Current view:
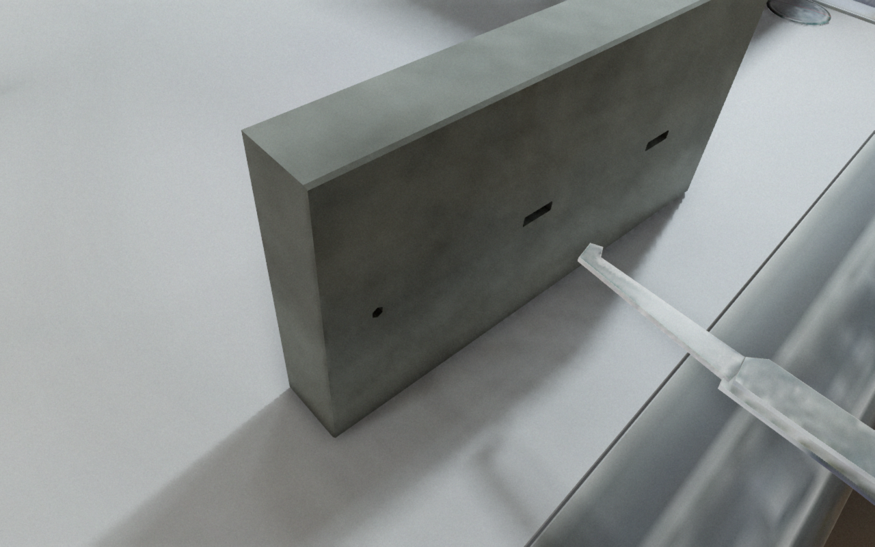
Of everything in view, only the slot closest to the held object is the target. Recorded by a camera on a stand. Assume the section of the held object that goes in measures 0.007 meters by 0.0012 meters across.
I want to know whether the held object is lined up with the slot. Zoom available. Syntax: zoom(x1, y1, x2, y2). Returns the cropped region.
zoom(420, 130, 690, 400)
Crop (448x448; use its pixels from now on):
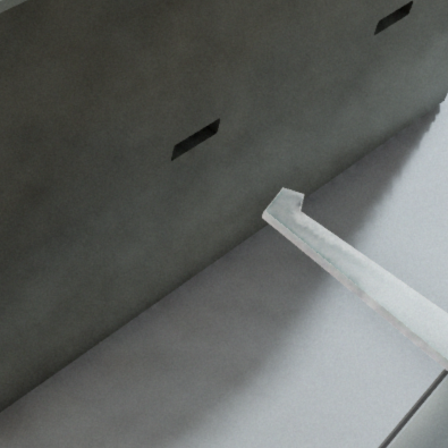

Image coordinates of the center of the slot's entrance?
(196, 139)

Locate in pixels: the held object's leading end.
(269, 197)

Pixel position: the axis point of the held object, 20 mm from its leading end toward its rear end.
(409, 296)

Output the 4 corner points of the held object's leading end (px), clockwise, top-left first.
(254, 204), (286, 184), (284, 191), (252, 211)

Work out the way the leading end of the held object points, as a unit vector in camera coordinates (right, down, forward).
[-0.64, -0.55, 0.53]

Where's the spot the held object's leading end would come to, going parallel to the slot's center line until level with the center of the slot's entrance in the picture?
(202, 149)

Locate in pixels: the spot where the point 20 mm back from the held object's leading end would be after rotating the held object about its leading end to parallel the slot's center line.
(410, 298)

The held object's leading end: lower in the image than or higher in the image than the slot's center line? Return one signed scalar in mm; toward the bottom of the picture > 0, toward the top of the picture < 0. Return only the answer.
1

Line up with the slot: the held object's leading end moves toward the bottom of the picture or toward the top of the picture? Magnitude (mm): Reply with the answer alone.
up, 1 mm

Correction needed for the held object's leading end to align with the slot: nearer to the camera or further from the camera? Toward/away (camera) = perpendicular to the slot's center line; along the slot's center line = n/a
nearer

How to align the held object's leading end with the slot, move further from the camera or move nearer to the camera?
nearer

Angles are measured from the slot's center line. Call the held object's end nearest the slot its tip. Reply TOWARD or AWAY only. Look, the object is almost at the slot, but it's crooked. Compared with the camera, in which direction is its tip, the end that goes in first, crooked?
AWAY

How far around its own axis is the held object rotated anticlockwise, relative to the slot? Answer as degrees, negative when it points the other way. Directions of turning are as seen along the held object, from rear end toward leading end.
-1
